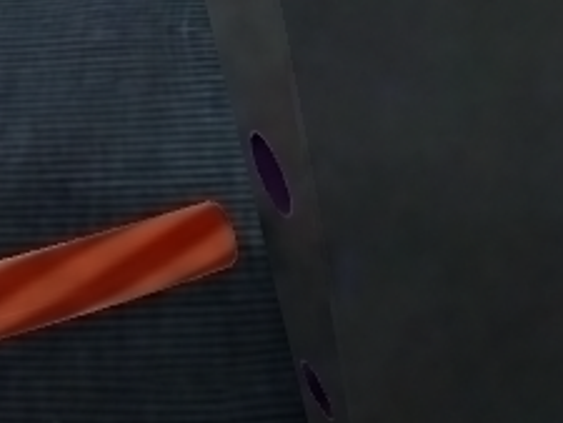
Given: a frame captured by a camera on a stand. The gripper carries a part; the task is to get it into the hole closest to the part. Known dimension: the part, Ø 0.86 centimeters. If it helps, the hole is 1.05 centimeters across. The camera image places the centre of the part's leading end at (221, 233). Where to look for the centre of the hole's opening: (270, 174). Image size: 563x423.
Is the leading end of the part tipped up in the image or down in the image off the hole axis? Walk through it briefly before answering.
Leading end at (221, 233)
10 mm back along its center line: (147, 256)
If it were straight, that would be at (147, 264)
The difference has a component of 7.5 px up in the image
At about 8.24 px/mm, that's 7.5 / 8.24 = 0.9 mm
Its back end leans asin(0.9 / 10) = 5° that way, so its leading end points down in the image
Final answer: down

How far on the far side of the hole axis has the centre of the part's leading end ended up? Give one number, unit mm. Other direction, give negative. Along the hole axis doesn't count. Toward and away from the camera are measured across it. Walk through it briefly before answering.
Leading end at (221, 233), hole at (270, 174)
Gap along the axis ≈ 7.4 mm
Pushed straight in, it lands at (274, 210)
Its miss has a component of 10.1 px away from the camera
Scale that way ≈ 1.96 px/mm
Offset = 10.1 / 1.96 = 5.2 mm
Final answer: +5.2

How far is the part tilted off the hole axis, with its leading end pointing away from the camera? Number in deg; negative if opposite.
+12
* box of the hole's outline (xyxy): [251, 133, 290, 214]
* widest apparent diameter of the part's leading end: 69 px
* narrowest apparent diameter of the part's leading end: 24 px
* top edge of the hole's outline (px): (252, 134)
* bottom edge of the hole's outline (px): (287, 214)
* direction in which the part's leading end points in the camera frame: [0.89, -0.22, 0.40]
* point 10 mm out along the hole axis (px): (193, 206)
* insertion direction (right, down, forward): [0.91, -0.35, 0.22]
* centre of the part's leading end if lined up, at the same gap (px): (213, 198)
